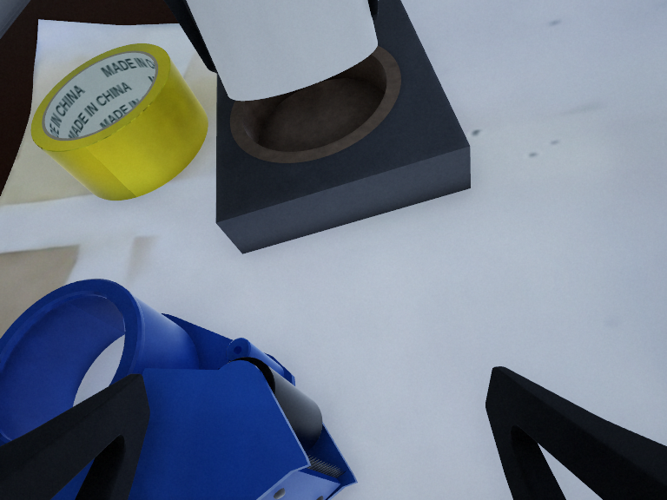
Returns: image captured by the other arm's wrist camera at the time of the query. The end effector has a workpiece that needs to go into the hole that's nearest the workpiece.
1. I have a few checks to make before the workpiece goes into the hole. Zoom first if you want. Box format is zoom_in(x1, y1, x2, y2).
zoom_in(190, 0, 440, 250)
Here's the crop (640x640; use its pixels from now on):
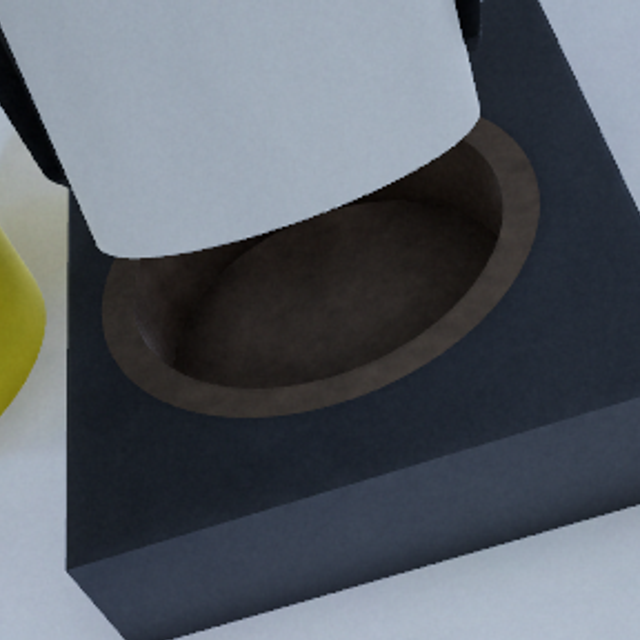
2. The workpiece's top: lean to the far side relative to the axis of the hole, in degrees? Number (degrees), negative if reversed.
20.8
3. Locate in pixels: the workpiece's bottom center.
[285, 173]
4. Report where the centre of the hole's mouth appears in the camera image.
[311, 244]
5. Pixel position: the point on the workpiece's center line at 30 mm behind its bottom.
[231, 10]
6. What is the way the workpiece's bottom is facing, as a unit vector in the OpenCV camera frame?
[0.29, 0.78, 0.56]
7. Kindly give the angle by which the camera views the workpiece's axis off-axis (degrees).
78.6 degrees
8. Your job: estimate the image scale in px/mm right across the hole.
4.7
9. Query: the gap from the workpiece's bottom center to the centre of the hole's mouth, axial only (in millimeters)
17.2 mm
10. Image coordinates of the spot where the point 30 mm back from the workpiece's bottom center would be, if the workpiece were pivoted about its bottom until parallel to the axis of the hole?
[230, 30]
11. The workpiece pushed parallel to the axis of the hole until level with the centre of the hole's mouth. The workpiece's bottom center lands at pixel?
[311, 242]
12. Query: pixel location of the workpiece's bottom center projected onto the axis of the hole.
[285, 175]
